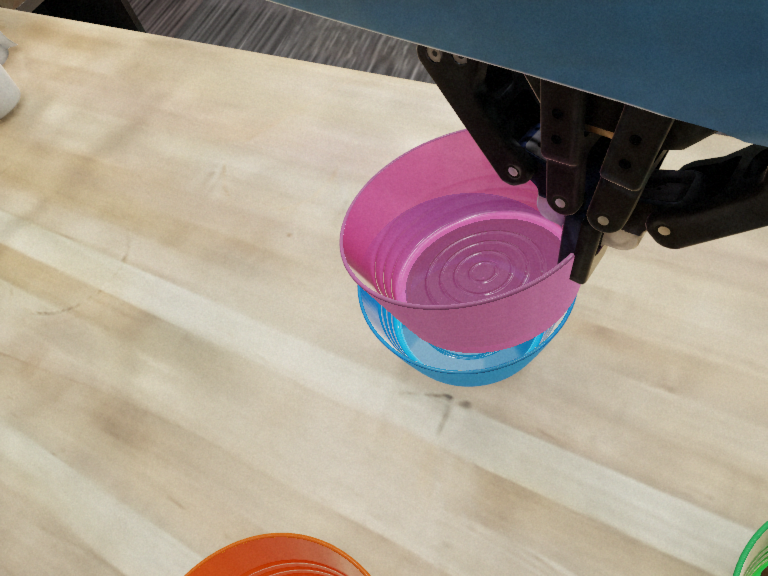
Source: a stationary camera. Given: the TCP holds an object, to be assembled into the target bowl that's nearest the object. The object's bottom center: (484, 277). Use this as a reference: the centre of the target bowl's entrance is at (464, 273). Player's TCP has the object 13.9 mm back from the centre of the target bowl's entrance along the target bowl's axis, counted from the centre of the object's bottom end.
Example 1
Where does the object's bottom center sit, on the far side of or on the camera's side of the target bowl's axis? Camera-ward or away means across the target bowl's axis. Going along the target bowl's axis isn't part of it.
Camera's side
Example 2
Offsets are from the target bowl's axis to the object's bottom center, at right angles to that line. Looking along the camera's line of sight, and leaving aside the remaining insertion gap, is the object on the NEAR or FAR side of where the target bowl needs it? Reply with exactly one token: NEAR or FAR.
NEAR
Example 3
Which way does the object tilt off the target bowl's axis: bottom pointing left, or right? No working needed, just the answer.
Right
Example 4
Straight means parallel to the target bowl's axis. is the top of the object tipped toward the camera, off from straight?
no
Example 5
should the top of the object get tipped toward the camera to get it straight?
yes
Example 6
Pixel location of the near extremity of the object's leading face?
(489, 354)
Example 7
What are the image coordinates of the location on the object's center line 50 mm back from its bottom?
(461, 203)
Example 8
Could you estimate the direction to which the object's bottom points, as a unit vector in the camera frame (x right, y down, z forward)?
[0.33, 0.64, 0.69]
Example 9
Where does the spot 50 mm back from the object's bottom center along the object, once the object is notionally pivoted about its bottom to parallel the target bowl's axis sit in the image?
(481, 211)
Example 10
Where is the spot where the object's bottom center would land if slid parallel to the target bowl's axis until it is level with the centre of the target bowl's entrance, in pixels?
(485, 291)
